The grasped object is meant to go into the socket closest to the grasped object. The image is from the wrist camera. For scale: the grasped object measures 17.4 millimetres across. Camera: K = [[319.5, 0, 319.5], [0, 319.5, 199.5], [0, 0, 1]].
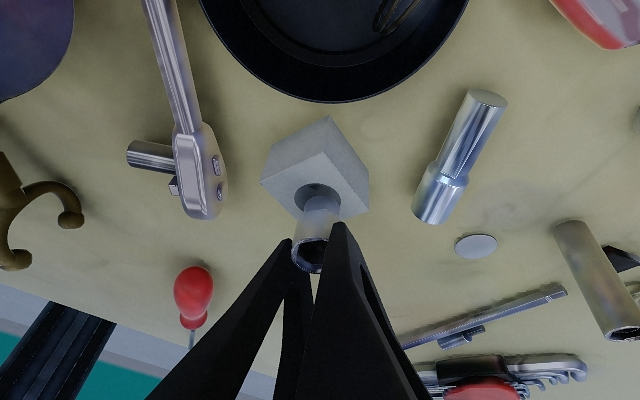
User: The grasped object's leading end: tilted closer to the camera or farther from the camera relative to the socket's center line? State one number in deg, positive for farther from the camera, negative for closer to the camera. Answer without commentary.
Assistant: +9
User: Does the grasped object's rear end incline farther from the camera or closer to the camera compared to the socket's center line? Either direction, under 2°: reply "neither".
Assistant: closer
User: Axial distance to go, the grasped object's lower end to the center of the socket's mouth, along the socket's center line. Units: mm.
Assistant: 1.4 mm
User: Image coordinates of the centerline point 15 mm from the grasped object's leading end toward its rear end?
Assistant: (319, 236)
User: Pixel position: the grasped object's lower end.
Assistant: (322, 210)
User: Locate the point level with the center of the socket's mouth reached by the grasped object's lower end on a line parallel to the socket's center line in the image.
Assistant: (322, 207)
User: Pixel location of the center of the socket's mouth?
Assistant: (317, 200)
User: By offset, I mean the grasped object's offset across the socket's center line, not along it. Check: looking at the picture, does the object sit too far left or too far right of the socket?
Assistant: Too far right
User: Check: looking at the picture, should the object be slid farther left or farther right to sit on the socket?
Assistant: Farther left
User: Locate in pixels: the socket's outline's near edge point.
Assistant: (319, 183)
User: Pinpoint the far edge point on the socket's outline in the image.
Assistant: (315, 216)
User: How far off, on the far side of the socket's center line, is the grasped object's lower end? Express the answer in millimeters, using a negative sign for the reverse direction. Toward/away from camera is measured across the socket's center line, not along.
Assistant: +3.5
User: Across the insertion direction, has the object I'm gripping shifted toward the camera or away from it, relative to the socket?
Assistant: It has shifted away from the camera.
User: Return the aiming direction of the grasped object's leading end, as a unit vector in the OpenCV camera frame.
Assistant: [0.08, -0.59, 0.80]
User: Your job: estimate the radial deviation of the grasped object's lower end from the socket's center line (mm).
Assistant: 4.2
